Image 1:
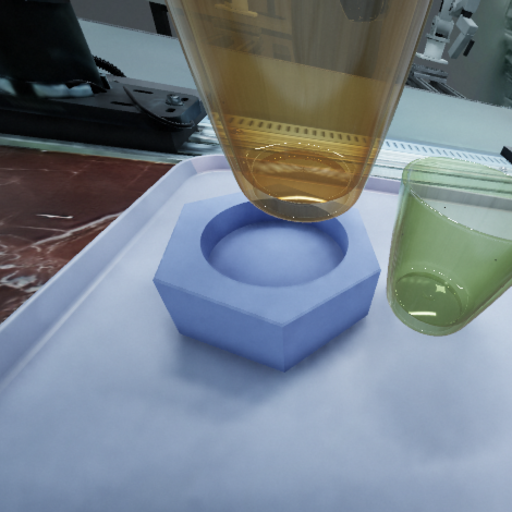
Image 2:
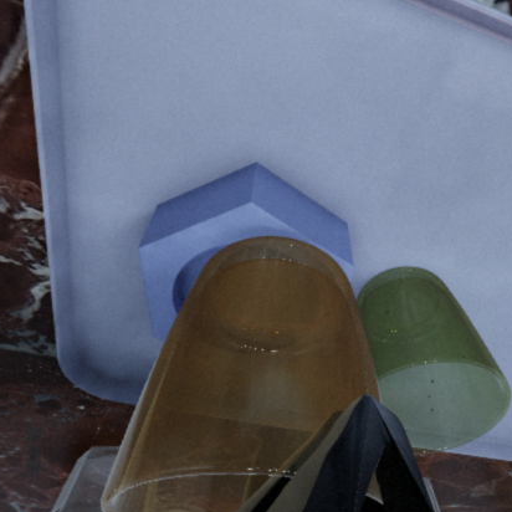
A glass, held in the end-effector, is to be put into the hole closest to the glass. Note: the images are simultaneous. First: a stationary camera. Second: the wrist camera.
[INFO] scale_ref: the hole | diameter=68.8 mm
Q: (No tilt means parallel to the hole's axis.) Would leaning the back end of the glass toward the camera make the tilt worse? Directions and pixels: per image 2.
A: No
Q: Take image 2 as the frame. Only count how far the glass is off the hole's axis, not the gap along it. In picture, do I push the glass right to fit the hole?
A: No
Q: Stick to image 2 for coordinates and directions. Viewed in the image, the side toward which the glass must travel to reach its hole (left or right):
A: Left
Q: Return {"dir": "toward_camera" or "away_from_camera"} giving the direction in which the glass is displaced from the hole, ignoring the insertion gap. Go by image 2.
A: {"dir": "toward_camera"}
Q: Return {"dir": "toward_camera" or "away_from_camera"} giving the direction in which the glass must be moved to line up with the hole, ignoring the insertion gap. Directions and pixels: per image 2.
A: {"dir": "away_from_camera"}
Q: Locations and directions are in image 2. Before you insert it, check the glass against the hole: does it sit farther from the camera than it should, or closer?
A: Closer
